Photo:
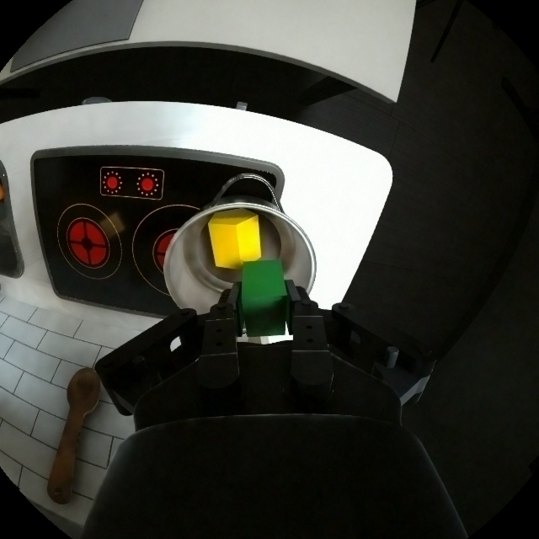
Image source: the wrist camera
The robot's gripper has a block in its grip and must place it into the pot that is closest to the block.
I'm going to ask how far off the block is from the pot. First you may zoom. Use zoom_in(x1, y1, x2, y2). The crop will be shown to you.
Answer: zoom_in(110, 70, 410, 370)
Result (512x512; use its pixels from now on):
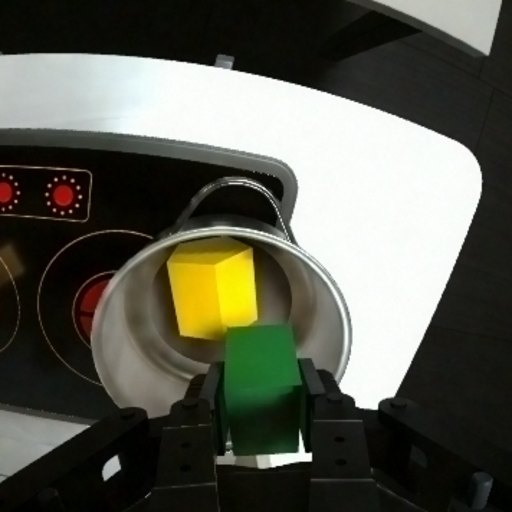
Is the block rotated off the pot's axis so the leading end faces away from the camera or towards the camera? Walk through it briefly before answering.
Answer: If it were straight, the block would be seen about 36° from end-on
It's seen about 39° from end-on
Its tail end leans 39 - 36 = 3° away from the camera, so its leading end points towards the camera
=> Towards
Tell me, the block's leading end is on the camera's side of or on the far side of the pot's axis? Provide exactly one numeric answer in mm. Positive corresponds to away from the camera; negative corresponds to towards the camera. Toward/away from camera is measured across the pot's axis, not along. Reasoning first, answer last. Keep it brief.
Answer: Leading end at (260, 360), pot at (222, 357)
Gap along the axis ≈ 7.2 mm
Pushed straight in, it lands at (259, 351)
Its miss has a component of 2.1 px towards the camera
Scale that way ≈ 1.81 px/mm
Offset = 2.1 / 1.81 = 1.2 mm
=> -1.2
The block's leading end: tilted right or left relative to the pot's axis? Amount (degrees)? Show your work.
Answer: Leading end at (260, 360)
30 mm back along its center line: (263, 410)
If it were straight, that would be at (268, 406)
The difference has a component of 5.4 px left
At about 2.63 px/mm, that's 5.4 / 2.63 = 2.1 mm
Its tail end leans asin(2.1 / 30) = 4° that way, so its leading end points right
=> 4 degrees right
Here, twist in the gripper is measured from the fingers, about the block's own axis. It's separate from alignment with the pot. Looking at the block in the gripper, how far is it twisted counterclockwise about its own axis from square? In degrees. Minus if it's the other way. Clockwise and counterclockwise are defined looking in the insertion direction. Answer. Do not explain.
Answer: 0
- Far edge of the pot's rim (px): (235, 443)
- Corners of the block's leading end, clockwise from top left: (226, 327), (290, 323), (290, 390), (234, 393)
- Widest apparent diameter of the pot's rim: 249 px
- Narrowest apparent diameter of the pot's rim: 210 px
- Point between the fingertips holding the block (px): (262, 388)
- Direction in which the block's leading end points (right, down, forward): [-0.06, -0.59, 0.80]
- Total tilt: 5 degrees
